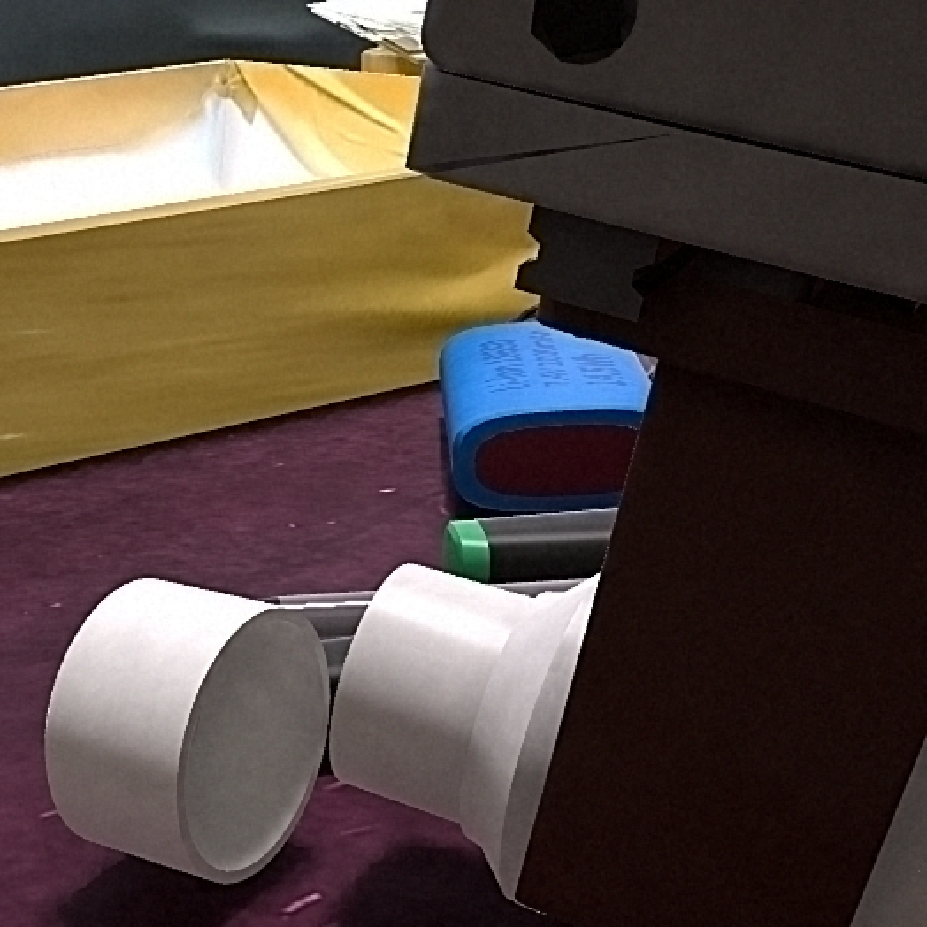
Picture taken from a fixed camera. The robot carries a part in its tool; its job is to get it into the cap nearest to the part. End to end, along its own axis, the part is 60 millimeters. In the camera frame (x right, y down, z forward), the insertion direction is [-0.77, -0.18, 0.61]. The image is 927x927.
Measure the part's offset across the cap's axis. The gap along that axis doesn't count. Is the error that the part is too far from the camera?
Yes
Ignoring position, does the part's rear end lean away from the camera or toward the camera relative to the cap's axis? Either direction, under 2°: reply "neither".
Away
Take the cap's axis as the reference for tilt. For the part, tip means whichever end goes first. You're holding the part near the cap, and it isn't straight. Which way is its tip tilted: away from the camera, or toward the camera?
toward
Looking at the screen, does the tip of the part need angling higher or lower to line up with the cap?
Lower
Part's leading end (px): (379, 673)
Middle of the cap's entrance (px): (257, 746)
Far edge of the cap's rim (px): (316, 758)
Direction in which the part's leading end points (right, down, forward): [-0.83, -0.28, 0.48]
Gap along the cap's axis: 7.9 mm
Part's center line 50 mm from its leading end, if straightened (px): (865, 787)
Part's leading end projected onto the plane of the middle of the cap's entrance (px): (315, 658)
